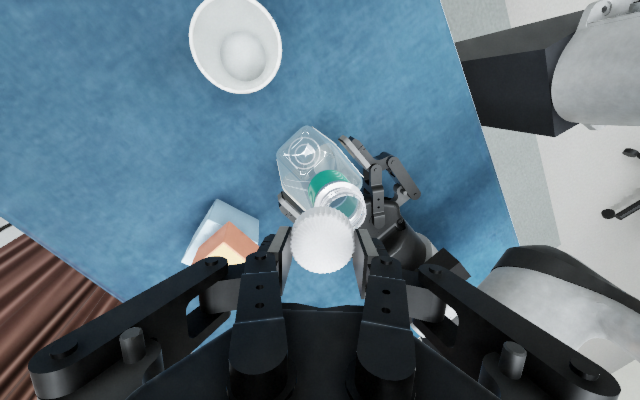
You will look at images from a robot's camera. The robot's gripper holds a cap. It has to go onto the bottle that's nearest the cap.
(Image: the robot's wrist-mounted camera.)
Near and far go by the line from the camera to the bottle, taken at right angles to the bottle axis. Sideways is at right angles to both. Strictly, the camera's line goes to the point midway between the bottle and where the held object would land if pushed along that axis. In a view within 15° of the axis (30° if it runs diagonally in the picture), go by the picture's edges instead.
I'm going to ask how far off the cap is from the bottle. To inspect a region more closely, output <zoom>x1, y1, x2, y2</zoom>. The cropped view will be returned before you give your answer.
<zoom>250, 150, 410, 310</zoom>
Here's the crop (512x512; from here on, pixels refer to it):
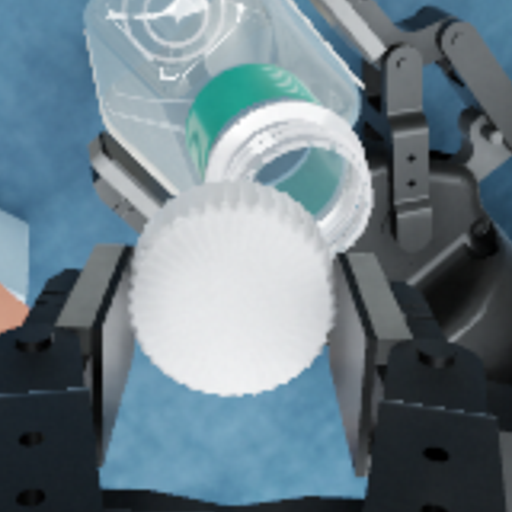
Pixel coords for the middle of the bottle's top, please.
(304, 207)
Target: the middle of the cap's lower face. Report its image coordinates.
(232, 272)
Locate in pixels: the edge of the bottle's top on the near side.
(275, 149)
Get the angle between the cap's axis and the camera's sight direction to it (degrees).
23°
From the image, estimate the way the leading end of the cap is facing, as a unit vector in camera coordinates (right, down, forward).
[0.02, -0.27, 0.96]
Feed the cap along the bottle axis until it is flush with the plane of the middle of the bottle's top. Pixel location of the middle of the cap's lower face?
(210, 220)
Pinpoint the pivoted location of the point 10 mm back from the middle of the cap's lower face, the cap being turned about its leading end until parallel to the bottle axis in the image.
(243, 300)
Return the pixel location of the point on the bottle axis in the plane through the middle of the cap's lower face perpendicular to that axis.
(337, 256)
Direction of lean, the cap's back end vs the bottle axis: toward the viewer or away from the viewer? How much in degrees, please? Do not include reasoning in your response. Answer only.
toward, 11°
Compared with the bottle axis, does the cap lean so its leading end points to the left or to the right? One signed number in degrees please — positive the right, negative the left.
8
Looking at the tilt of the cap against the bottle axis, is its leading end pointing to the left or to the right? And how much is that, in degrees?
right, 8°
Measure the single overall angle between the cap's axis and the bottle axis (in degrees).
13°
